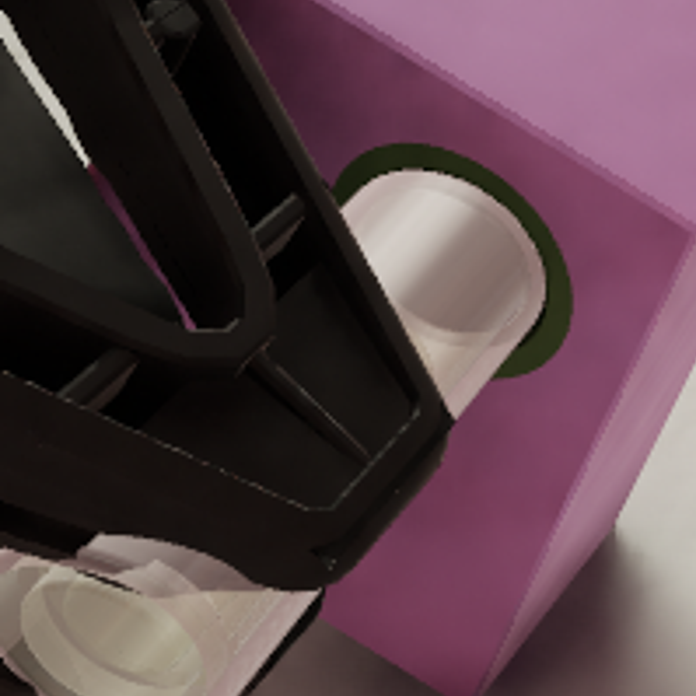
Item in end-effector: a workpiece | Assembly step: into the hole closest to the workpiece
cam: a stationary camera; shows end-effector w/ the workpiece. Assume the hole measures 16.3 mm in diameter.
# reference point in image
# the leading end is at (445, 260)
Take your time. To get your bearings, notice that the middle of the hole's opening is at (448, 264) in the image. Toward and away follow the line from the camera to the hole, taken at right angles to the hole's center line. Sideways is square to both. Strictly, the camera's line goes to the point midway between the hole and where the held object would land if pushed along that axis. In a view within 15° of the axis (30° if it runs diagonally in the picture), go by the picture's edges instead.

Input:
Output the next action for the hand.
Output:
Swing the workpiece's rear end 5° toward the top of the picture, pivoting on its leading end. Move the workpiece 4 mm to the far side. Then guide it straight in.
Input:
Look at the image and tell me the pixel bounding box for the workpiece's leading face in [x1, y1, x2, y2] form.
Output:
[346, 169, 546, 346]
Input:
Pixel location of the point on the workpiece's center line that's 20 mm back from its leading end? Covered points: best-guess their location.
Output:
(279, 448)
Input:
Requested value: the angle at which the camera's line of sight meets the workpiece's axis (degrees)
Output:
47
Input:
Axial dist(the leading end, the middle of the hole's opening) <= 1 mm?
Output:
no
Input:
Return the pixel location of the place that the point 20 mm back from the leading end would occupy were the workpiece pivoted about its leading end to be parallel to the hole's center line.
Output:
(254, 434)
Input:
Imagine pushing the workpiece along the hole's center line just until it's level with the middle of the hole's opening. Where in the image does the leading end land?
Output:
(474, 233)
